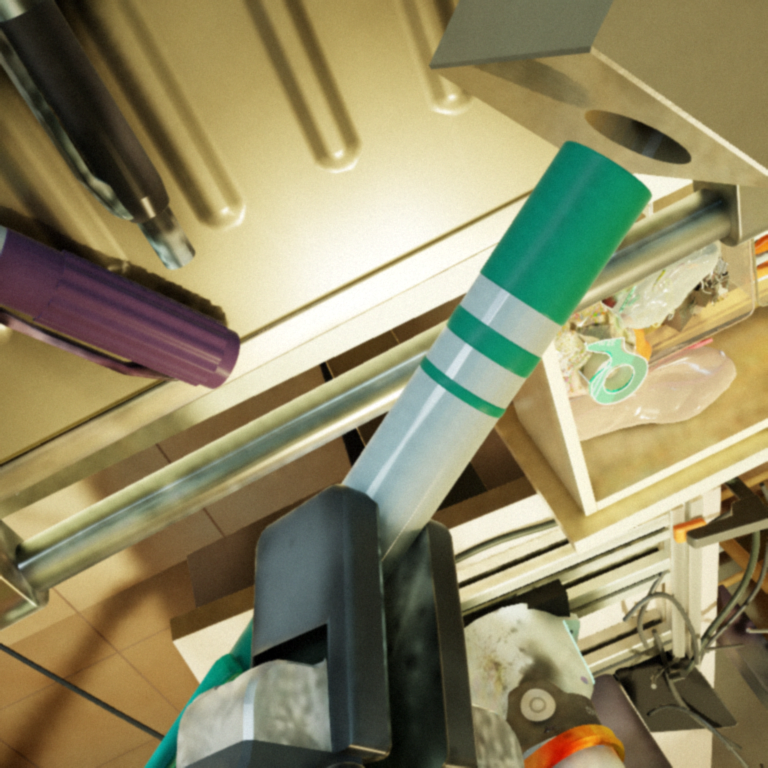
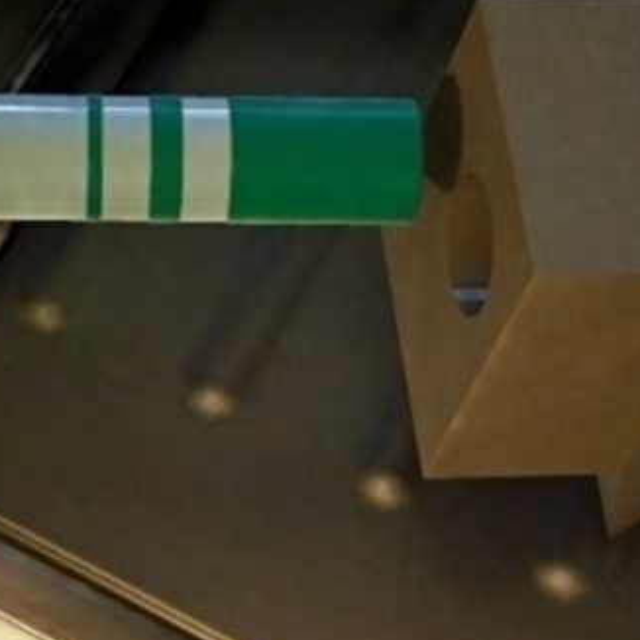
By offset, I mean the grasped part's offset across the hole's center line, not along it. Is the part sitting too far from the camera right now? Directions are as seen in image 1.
No

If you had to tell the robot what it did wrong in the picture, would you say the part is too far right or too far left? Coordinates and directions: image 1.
I'd say it's too far left.

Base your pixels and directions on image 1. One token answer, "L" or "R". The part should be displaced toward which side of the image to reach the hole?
R

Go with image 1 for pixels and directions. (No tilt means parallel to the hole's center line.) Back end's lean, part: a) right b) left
b

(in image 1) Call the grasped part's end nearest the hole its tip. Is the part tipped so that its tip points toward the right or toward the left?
Its tip points toward the right.

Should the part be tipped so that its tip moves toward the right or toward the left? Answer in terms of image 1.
Its tip should move toward the left.

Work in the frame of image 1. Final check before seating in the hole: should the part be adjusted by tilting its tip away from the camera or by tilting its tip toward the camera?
It should be adjusted by tilting its tip 3° away from the camera.

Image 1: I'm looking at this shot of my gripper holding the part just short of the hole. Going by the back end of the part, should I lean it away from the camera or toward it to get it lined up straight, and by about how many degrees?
Toward the camera, 3°
